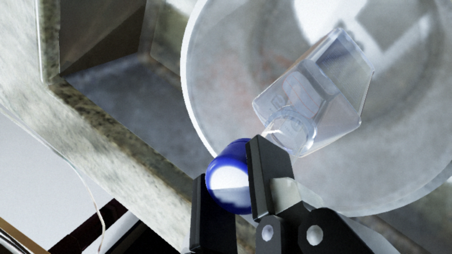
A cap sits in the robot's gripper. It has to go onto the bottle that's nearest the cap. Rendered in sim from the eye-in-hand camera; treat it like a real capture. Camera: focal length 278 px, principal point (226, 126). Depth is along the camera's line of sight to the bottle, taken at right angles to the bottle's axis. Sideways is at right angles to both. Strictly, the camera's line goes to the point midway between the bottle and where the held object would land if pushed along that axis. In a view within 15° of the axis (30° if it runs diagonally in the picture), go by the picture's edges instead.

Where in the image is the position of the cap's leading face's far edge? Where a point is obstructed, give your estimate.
(236, 186)
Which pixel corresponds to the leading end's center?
(250, 166)
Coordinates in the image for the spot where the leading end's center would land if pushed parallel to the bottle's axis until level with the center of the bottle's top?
(268, 142)
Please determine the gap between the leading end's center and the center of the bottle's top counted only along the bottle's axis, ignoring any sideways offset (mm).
25.2 mm
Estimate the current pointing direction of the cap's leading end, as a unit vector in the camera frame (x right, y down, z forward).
[0.43, -0.33, 0.84]
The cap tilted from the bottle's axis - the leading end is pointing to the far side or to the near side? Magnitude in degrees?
Far side, 9 degrees
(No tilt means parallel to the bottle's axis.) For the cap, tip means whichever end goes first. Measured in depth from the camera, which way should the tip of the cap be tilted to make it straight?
Toward the camera
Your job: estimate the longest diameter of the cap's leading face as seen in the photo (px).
62 px
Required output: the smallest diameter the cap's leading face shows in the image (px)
50 px
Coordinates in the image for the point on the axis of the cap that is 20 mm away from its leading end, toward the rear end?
(234, 186)
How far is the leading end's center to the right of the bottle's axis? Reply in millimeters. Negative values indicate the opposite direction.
-6.6
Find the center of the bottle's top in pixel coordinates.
(277, 149)
